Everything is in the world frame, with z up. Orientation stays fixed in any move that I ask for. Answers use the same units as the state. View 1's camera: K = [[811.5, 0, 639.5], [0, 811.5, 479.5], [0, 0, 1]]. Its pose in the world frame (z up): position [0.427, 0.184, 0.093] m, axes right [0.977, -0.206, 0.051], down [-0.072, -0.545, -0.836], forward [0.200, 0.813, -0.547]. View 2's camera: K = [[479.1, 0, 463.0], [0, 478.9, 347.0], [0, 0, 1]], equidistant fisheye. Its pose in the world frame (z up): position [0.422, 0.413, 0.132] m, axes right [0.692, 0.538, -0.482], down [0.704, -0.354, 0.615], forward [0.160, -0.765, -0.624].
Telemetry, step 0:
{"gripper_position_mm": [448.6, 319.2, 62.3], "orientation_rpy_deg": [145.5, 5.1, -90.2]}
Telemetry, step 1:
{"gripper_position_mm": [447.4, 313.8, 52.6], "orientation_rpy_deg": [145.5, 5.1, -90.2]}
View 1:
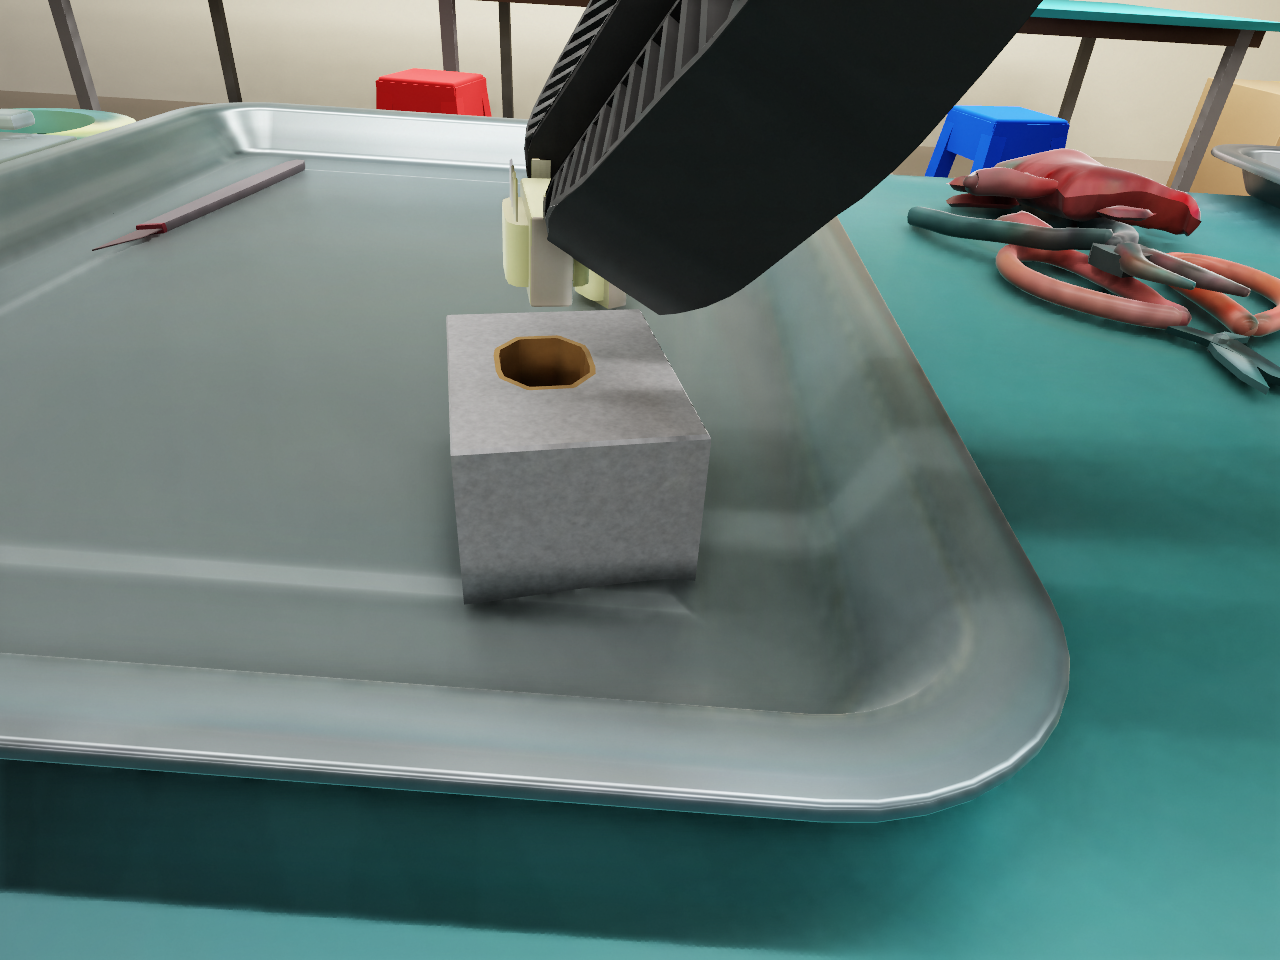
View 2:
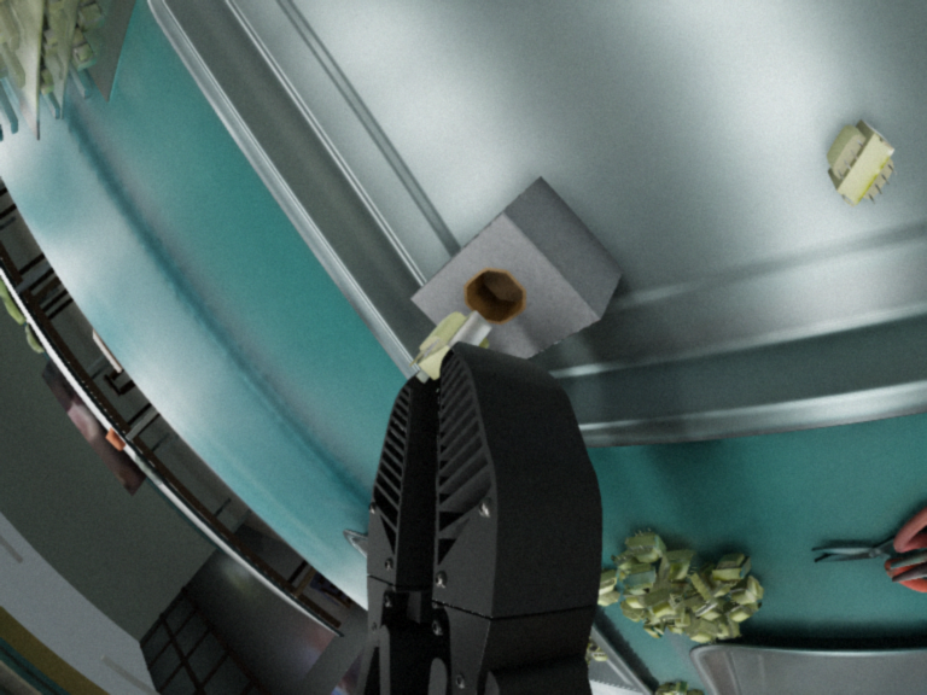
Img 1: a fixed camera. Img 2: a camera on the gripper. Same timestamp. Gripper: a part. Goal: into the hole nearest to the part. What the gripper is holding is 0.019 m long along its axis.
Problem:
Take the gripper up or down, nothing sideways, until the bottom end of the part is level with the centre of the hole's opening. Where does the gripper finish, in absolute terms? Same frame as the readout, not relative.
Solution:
[447.4, 313.8, 38.0]

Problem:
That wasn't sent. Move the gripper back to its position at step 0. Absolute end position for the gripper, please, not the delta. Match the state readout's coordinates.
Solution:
[448.6, 319.2, 62.3]
